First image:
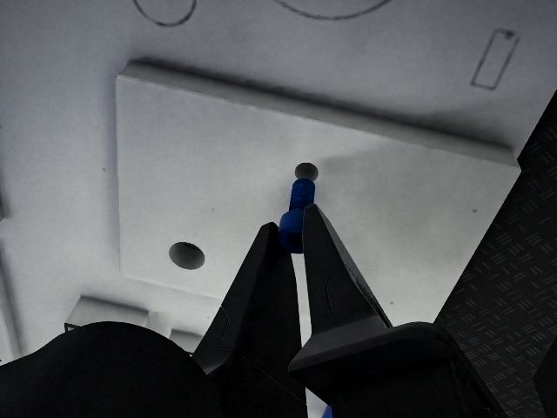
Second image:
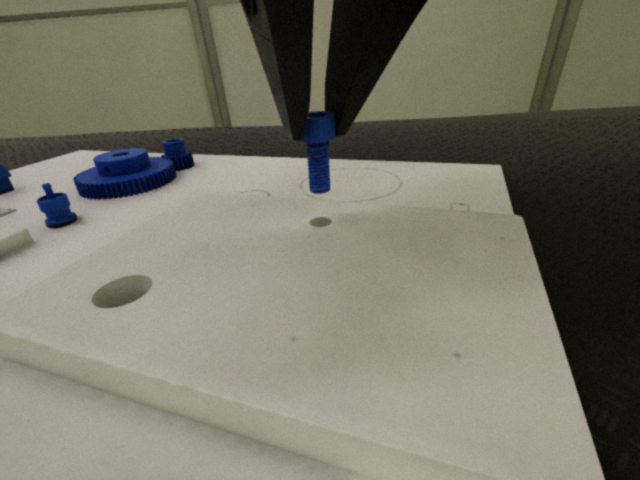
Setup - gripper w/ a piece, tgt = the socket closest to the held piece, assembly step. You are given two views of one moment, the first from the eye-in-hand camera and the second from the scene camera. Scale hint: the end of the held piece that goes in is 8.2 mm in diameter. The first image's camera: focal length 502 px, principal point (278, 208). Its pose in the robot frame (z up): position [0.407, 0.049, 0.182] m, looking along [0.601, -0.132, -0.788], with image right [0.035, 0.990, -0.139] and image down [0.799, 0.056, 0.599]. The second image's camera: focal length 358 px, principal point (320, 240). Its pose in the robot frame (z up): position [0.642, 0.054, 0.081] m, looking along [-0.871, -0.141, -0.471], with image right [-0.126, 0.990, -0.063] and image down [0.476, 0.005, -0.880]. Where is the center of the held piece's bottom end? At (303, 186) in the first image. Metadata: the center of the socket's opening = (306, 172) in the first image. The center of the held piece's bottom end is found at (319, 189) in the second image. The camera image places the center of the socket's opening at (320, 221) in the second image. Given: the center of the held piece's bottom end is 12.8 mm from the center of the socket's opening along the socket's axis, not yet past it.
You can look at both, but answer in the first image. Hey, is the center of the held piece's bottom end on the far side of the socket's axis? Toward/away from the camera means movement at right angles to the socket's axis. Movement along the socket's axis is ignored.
No
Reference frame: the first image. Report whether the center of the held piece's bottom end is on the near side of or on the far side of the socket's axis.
Near side
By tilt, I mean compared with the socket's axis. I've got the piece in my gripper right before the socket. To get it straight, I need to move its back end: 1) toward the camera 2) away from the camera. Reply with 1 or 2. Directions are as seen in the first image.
1
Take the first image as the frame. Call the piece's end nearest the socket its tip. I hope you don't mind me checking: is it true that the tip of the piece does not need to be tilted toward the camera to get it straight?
Yes
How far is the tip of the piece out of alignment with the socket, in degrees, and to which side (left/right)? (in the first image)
2 degrees, left
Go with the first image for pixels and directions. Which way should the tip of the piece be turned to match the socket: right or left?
Right
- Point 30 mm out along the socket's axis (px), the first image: (298, 220)
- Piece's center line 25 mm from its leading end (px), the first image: (298, 233)
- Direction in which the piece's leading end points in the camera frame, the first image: [0.12, -0.65, 0.75]
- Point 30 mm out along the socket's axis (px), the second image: (315, 146)
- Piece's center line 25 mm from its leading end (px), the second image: (316, 124)
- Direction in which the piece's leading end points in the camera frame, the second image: [0.05, 0.85, 0.52]
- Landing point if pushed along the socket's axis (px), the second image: (321, 219)
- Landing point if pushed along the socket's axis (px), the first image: (307, 167)
